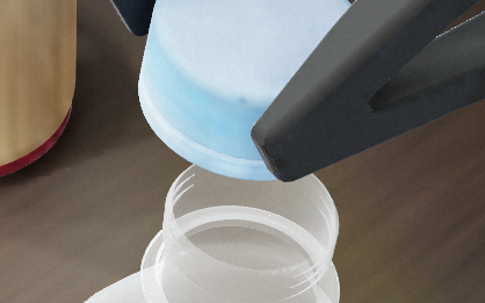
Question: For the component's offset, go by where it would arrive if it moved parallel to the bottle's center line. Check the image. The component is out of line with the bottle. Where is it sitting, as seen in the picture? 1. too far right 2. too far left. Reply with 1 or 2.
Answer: 2
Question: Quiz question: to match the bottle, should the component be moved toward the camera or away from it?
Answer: Toward it
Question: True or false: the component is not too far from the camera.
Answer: False
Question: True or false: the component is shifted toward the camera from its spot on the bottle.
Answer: False
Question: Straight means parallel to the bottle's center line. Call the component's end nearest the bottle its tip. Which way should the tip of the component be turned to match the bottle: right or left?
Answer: Right
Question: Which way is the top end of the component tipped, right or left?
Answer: It's tipped right.
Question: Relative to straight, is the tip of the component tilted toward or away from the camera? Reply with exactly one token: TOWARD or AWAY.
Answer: AWAY
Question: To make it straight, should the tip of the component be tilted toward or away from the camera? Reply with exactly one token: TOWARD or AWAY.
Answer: TOWARD
